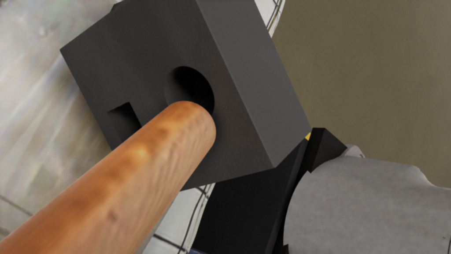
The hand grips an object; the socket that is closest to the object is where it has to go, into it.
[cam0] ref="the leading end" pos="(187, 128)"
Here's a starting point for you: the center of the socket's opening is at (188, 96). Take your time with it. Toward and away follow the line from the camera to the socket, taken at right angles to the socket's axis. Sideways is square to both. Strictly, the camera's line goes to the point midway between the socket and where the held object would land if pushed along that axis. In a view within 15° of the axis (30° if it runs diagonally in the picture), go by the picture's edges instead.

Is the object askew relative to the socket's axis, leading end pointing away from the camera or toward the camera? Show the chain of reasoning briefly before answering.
If it were straight, the object would be seen about 43° from end-on
It's seen about 27° from end-on
Its back end leans 43 - 27 = 16° toward the camera, so its leading end points away from the camera
Answer: away
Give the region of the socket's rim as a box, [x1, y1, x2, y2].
[164, 66, 214, 125]
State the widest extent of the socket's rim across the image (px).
62 px
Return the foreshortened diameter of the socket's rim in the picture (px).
46 px
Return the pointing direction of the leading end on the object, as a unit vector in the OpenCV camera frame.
[0.24, -0.33, 0.91]
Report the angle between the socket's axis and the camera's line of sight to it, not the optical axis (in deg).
41 degrees
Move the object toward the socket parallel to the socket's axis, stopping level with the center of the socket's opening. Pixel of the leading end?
(196, 123)
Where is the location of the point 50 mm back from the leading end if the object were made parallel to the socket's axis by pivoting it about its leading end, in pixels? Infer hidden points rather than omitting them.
(103, 181)
